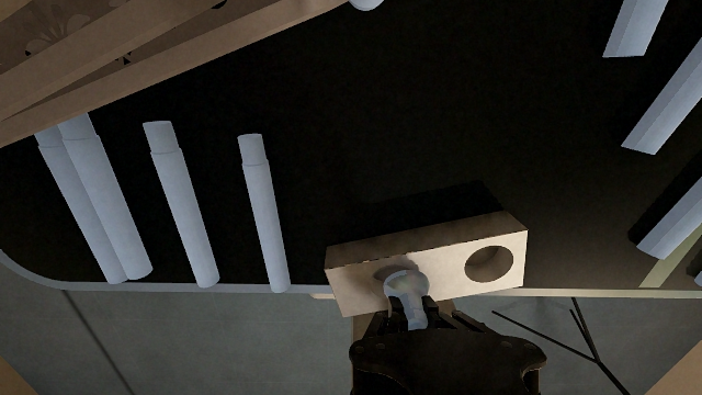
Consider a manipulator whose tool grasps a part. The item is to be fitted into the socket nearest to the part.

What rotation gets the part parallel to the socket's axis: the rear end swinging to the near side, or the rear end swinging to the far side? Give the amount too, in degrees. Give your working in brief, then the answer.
Leading end at [405, 284]
30 mm back along its center line: [414, 322]
If it were straight, that would be at [415, 318]
The difference has a component of 4.3 px to the far side
At about 0.98 px/mm, that's 4.3 / 0.98 = 4.4 mm
Its rear end leans asin(4.4 / 30) = 8° that way, so its leading end points to the near side
=> near side, 8°
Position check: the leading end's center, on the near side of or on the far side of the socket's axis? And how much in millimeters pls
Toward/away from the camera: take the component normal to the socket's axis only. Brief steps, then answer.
Leading end at [405, 284], socket at [392, 282]
Gap along the axis ≈ 4.4 mm
Pushed straight in, it lands at [404, 280]
Its miss has a component of 0.0 px to the near side
Scale that way ≈ 0.92 px/mm
Offset = 0.0 / 0.92 = 0.0 mm
=> 0.0 mm
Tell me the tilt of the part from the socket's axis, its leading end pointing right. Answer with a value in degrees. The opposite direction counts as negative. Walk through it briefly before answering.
Leading end at [405, 284]
30 mm back along its center line: [414, 322]
If it were straight, that would be at [415, 318]
The difference has a component of 1.5 px left
At about 1.49 px/mm, that's 1.5 / 1.49 = 1.0 mm
Its rear end leans asin(1.0 / 30) = 2° that way, so its leading end points right
=> 2
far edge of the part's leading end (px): [408, 297]
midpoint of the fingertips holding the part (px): [408, 307]
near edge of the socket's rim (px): [387, 265]
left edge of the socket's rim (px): [369, 287]
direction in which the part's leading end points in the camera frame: [-0.02, -0.57, 0.82]
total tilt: 9°
